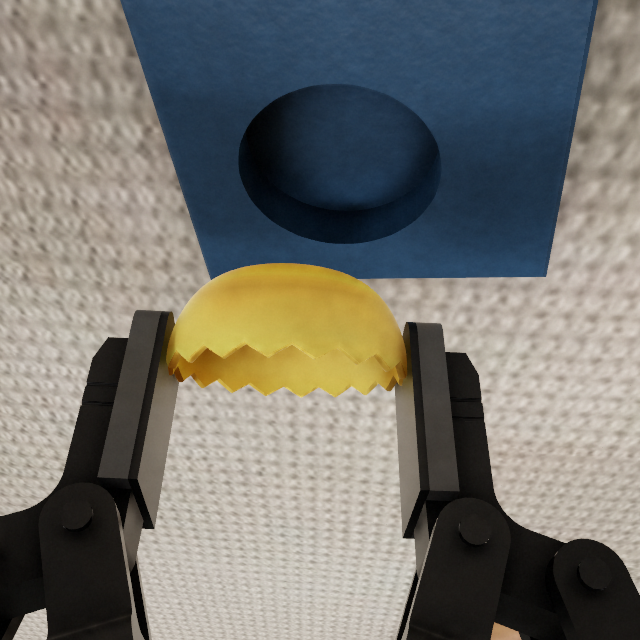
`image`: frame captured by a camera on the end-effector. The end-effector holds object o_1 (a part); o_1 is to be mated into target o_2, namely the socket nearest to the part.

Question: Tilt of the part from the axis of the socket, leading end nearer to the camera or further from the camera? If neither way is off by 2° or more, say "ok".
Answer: Nearer

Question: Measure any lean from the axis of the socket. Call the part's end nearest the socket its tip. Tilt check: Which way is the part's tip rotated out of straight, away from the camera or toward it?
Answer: The tip is rotated 24.4° toward the camera.

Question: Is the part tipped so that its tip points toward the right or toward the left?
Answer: Its tip points toward the left.
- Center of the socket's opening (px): (338, 172)
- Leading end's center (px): (291, 280)
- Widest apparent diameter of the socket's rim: 204 px
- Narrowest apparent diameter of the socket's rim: 158 px
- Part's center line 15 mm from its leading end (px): (288, 351)
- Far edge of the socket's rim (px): (328, 243)
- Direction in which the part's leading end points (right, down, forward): [0.03, -0.97, 0.24]
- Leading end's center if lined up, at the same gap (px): (327, 282)
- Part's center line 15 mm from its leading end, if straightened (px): (283, 337)
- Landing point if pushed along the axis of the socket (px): (306, 170)
